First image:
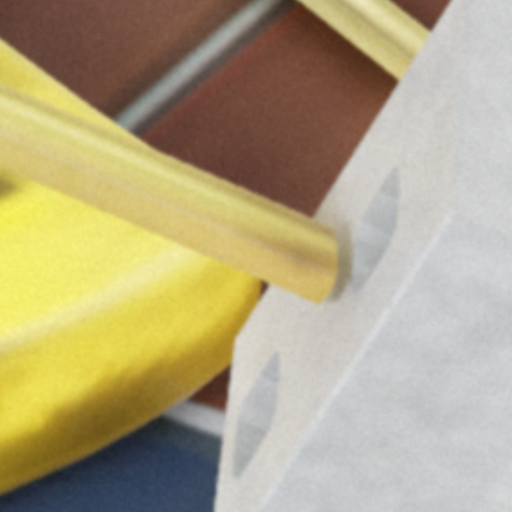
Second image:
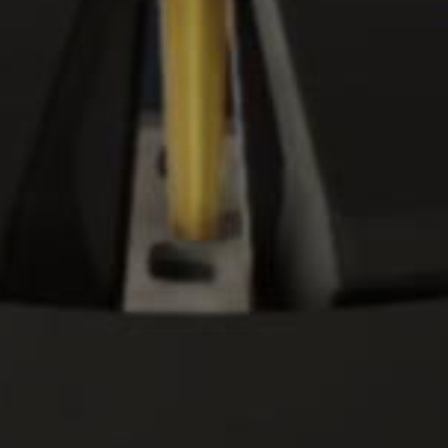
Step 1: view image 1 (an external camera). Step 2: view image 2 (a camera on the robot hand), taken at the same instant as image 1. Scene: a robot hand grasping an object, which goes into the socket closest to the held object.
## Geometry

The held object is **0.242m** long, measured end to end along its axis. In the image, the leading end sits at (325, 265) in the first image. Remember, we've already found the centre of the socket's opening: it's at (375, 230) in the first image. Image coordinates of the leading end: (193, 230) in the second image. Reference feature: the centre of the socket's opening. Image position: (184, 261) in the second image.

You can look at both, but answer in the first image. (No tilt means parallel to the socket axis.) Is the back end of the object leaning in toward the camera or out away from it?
toward

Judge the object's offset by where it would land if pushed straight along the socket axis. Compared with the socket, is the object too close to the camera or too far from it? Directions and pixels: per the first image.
Too far

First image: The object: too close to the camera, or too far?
Too far

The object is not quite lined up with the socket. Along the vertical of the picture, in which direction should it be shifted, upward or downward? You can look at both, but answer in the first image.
Upward

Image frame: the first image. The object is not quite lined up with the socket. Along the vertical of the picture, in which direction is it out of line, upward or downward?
Downward

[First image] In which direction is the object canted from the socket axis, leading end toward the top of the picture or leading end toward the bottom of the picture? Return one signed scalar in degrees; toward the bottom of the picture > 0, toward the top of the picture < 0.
-1.3
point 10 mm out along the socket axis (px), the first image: (287, 190)
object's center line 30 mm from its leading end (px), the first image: (64, 153)
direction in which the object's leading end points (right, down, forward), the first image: [0.88, 0.37, 0.31]
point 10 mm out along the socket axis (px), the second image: (189, 243)
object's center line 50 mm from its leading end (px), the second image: (192, 120)
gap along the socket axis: 2.1 mm
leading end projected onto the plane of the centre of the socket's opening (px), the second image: (192, 234)
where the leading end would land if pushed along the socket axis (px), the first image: (343, 274)
